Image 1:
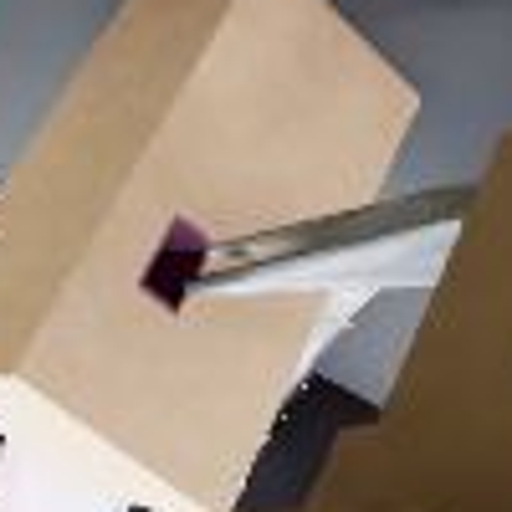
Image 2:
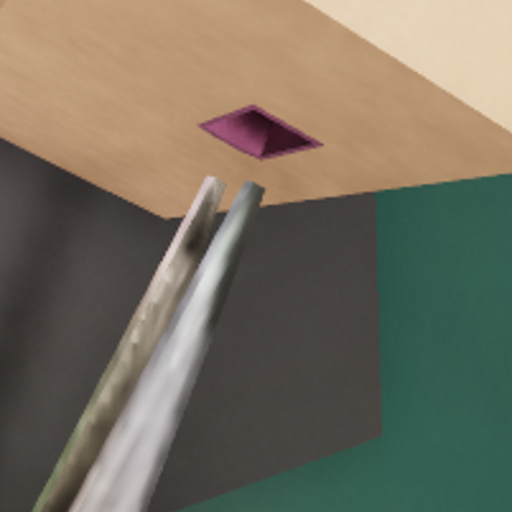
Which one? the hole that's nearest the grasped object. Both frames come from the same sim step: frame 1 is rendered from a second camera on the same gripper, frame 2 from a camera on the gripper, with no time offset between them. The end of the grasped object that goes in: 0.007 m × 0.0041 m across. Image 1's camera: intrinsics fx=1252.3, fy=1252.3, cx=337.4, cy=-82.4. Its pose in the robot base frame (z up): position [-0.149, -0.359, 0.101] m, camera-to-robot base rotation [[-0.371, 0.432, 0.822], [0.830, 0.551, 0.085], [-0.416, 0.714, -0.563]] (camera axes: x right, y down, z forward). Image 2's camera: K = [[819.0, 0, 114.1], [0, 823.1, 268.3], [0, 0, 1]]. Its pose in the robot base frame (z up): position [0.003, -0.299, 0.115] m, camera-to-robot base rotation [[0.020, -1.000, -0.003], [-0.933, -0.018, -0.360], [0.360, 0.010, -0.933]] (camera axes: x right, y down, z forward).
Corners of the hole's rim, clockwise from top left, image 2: (203, 127), (253, 109), (313, 143), (258, 157)
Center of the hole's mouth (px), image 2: (256, 135)
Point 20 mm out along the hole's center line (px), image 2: (176, 340)
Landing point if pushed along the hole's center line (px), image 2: (254, 132)

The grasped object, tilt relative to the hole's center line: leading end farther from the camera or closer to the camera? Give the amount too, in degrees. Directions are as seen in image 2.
Closer, 6.1°

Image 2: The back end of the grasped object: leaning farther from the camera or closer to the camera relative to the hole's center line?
Farther
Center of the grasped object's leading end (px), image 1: (198, 269)
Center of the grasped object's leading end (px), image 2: (235, 181)
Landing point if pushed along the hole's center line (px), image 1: (177, 268)
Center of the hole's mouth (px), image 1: (176, 264)

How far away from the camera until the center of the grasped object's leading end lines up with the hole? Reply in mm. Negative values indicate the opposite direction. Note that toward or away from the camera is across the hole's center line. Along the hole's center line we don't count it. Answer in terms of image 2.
1
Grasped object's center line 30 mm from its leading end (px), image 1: (364, 245)

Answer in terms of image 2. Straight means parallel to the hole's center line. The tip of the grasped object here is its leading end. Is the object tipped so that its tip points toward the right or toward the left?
Its tip points toward the right.

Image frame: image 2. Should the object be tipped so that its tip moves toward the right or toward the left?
Its tip should move toward the left.
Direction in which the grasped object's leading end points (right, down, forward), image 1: [-0.70, 0.27, 0.66]
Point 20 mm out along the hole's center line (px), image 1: (270, 266)
